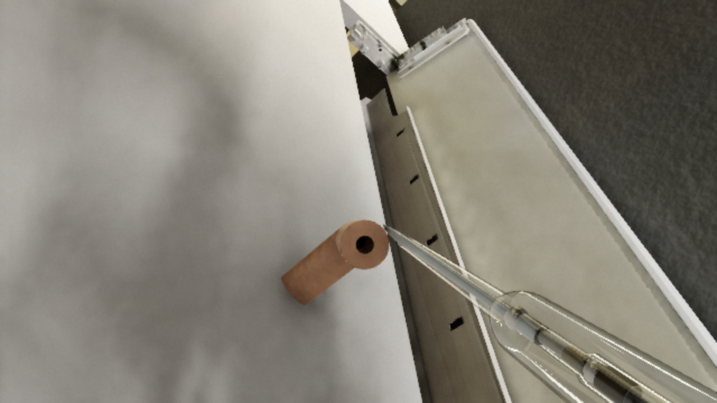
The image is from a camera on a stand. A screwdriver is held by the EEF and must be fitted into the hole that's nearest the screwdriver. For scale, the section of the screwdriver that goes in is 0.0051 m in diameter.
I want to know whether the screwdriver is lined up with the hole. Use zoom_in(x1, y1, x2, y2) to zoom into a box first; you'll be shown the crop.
zoom_in(330, 160, 450, 280)
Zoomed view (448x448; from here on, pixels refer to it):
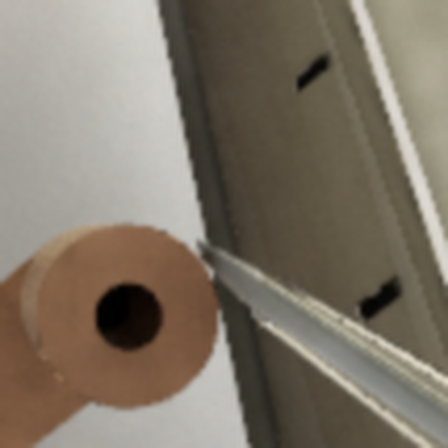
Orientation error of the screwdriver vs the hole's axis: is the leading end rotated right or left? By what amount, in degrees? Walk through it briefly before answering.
Leading end at (201, 251)
30 mm back along its center line: (375, 372)
If it were straight, that would be at (259, 257)
The difference has a component of 123.4 px right
At about 13.31 px/mm, that's 123.4 / 13.31 = 9.3 mm
Its rear end leans asin(9.3 / 30) = 18° that way, so its leading end points left
Answer: 18 degrees left
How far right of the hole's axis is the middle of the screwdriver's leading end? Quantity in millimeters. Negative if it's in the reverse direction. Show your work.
Leading end at (201, 251), hole at (128, 316)
Gap along the axis ≈ 2.0 mm
Pushed straight in, it lands at (198, 251)
Its miss has a component of 70.1 px right
Scale that way ≈ 10.97 px/mm
Offset = 70.1 / 10.97 = 6.4 mm
Answer: 6.4
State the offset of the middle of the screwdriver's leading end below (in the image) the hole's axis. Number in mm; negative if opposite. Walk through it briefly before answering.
Leading end at (201, 251), hole at (128, 316)
Gap along the axis ≈ 2.0 mm
Pushed straight in, it lands at (198, 251)
Its miss has a component of 64.8 px up in the image
Scale that way ≈ 11.07 px/mm
Offset = 64.8 / 11.07 = 5.9 mm
Answer: -5.9
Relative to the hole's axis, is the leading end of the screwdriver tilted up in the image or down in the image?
up
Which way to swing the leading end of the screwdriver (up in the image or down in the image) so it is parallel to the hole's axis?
down
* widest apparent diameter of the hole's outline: 68 px
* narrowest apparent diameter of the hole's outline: 67 px
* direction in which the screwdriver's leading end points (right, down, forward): [-0.39, -0.25, 0.89]
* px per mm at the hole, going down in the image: 11.1
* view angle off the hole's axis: 6 degrees
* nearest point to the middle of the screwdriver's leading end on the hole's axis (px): (131, 317)
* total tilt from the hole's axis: 25 degrees
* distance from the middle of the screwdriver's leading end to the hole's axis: 8.7 mm
